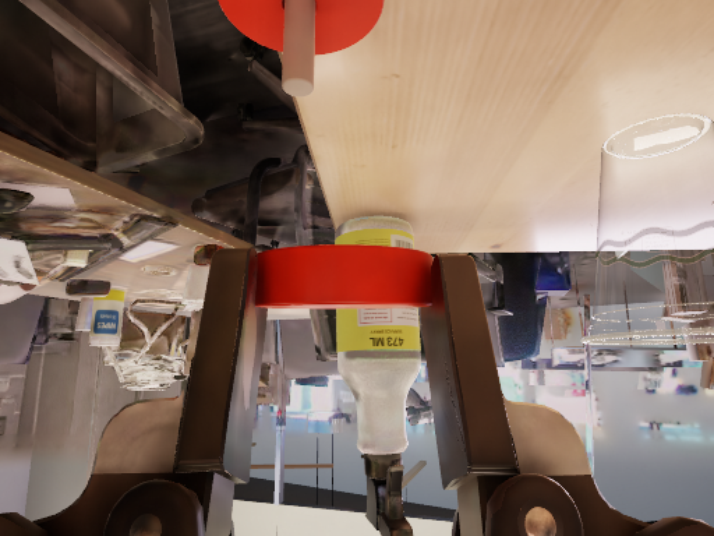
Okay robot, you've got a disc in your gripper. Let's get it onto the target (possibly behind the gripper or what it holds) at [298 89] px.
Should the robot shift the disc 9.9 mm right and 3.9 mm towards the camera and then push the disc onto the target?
No. That move goes the wrong way. Swing the disc's rear end 6 degrees towards the camera, pivoting on its leading end. Move the disc 9.9 mm left and 3.9 mm towards the camera. Then guide it straight on.
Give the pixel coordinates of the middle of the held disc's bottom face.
(343, 257)
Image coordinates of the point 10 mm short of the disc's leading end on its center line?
(343, 305)
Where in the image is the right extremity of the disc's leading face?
(430, 258)
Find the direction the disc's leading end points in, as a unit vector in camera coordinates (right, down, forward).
[0.00, -0.99, 0.10]
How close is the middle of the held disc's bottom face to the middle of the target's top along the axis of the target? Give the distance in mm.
35.9 mm
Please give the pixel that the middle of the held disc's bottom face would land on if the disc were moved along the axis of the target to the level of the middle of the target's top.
(343, 101)
